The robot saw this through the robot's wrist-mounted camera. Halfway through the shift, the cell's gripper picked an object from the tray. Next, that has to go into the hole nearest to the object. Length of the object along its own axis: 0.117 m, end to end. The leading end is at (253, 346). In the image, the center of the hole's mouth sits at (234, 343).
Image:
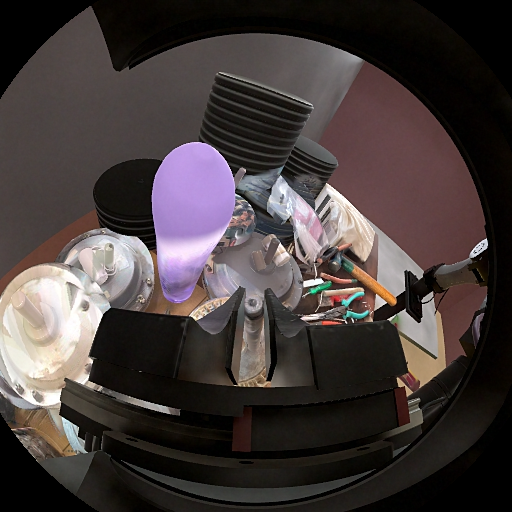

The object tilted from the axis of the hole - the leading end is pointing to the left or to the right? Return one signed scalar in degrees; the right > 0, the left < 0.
+19

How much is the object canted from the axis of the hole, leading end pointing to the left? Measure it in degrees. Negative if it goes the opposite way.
-19

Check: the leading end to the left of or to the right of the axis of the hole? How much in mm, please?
Right, 18.5 mm

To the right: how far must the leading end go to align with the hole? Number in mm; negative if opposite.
-18.5

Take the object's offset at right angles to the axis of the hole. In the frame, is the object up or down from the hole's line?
It's down from the line in the frame.

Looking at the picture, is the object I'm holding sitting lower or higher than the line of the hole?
lower
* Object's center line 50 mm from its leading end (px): (253, 333)
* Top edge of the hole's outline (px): (234, 332)
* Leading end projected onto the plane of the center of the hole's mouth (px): (249, 349)
